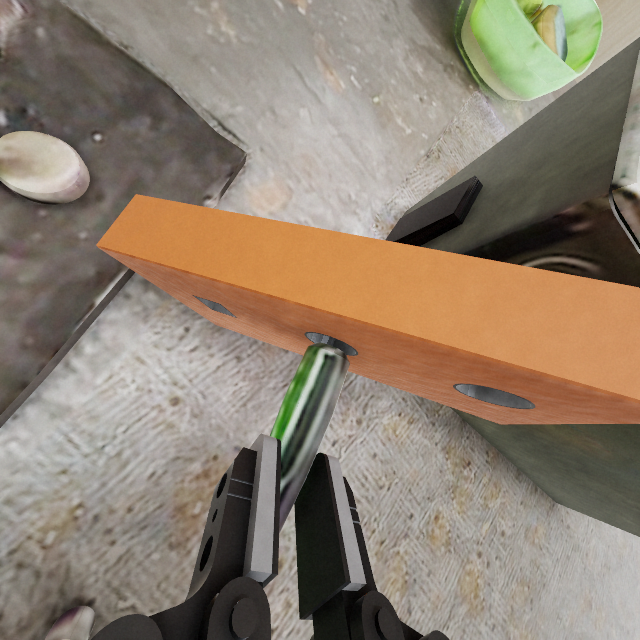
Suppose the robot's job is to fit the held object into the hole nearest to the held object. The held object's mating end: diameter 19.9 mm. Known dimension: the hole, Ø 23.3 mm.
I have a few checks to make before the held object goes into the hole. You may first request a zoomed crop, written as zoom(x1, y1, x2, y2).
zoom(230, 290, 460, 520)
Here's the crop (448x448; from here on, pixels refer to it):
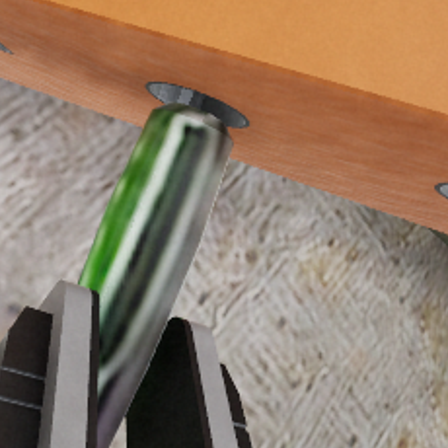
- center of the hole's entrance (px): (196, 105)
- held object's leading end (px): (196, 115)
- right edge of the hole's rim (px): (245, 124)
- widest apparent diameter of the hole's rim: 103 px
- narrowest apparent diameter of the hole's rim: 24 px
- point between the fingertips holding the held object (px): (113, 368)
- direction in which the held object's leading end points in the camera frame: [0.38, -0.88, 0.29]
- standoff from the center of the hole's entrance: 2.7 mm
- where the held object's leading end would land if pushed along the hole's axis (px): (201, 104)
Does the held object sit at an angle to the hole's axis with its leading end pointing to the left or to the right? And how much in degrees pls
1 deg right
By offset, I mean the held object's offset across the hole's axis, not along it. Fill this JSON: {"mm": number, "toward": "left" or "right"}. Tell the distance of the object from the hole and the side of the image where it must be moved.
{"mm": 0.8, "toward": "left"}
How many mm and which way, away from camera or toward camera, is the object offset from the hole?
3.0 mm toward the camera.
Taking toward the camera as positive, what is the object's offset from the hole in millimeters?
3.0 mm
